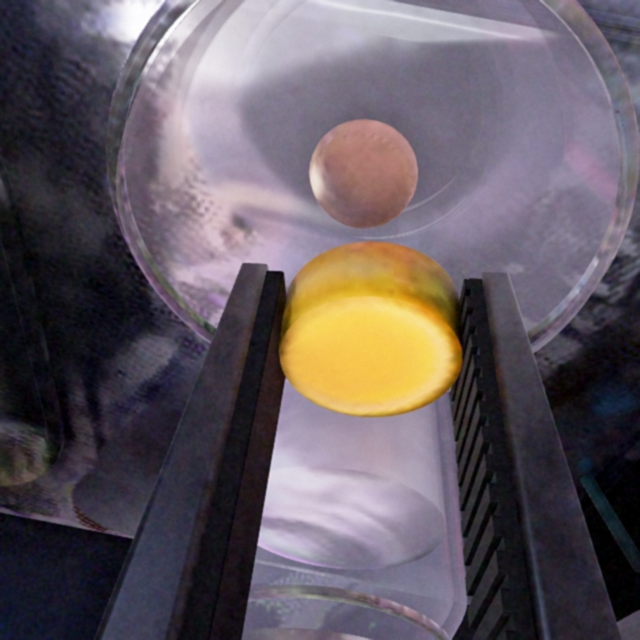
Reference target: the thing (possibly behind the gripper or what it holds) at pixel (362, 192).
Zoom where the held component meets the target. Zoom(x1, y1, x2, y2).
zoom(220, 100, 520, 400)
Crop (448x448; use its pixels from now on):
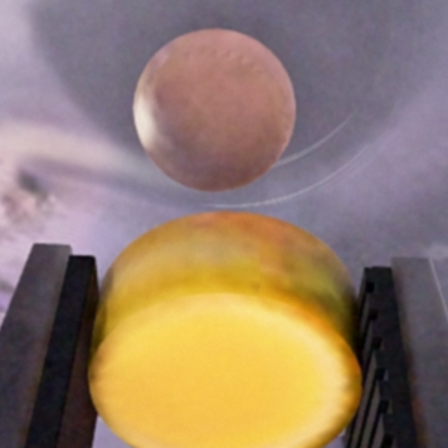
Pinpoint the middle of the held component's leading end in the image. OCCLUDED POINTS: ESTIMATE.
(226, 309)
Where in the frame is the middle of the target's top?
(212, 137)
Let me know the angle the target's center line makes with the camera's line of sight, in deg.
29.8
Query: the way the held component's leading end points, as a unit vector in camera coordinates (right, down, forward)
[0.11, -0.69, 0.72]
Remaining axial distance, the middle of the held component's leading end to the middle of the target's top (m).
0.0292 m
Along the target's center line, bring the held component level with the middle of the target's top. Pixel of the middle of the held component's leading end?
(235, 182)
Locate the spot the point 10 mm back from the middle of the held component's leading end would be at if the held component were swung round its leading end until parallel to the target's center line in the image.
(221, 364)
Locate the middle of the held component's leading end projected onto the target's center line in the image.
(197, 259)
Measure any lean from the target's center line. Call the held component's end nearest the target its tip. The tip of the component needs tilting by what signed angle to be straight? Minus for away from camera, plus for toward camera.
-1.8°
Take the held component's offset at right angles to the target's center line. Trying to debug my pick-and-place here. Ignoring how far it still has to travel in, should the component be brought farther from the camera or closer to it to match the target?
Closer
